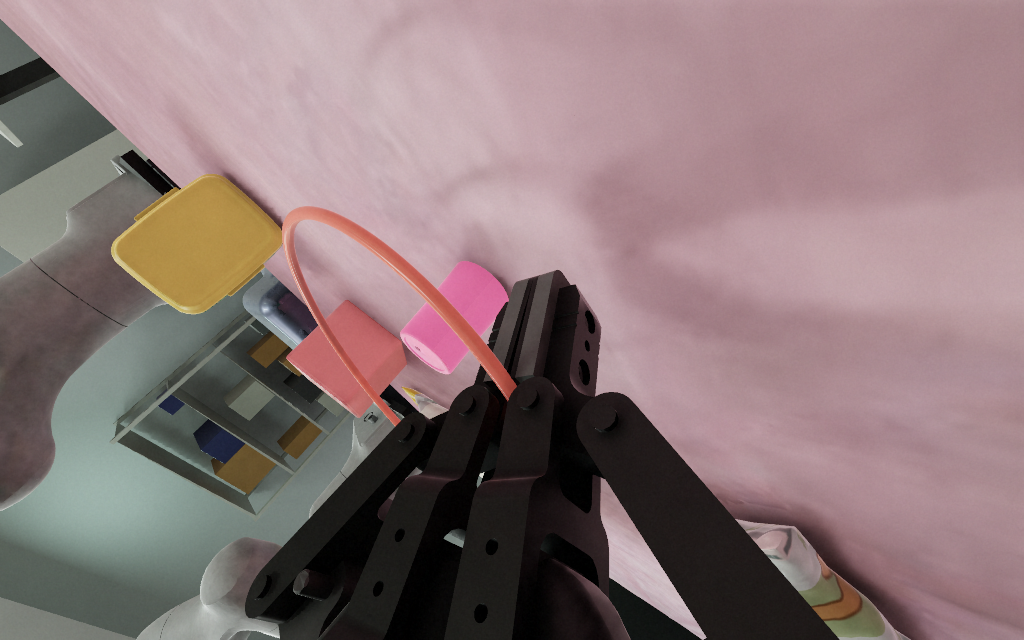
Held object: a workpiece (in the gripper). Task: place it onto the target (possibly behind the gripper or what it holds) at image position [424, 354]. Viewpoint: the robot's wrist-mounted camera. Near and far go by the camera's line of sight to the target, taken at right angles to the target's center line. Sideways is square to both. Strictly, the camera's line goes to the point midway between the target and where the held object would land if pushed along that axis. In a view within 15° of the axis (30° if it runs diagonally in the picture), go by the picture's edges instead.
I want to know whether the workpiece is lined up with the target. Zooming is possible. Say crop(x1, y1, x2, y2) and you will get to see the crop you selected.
crop(170, 50, 760, 640)
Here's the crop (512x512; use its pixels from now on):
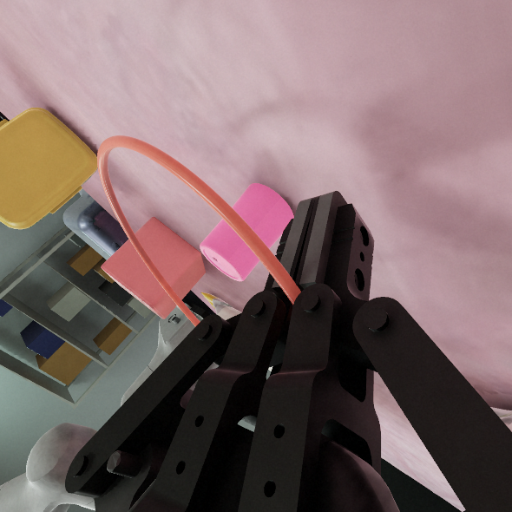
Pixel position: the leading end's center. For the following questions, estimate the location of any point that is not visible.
[212, 288]
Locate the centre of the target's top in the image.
[220, 263]
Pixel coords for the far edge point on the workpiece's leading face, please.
[189, 310]
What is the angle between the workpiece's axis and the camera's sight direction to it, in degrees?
75.2
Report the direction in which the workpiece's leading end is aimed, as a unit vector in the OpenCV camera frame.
[0.65, -0.57, 0.50]
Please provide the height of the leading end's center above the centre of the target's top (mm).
14.4
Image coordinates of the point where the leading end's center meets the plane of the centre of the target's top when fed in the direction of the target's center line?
[233, 264]
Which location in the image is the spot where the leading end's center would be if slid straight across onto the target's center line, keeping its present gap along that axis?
[201, 286]
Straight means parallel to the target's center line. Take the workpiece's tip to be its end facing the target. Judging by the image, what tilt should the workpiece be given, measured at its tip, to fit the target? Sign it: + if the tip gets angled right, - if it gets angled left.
-9.9°
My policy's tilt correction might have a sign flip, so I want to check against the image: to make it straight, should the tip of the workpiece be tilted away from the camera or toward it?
The tip should be tilted toward the camera.
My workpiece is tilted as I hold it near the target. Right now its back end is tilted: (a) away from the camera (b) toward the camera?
b
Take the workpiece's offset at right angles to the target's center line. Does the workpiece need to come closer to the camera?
No.
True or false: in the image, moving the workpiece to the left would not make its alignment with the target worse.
True
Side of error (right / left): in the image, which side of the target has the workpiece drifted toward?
Right
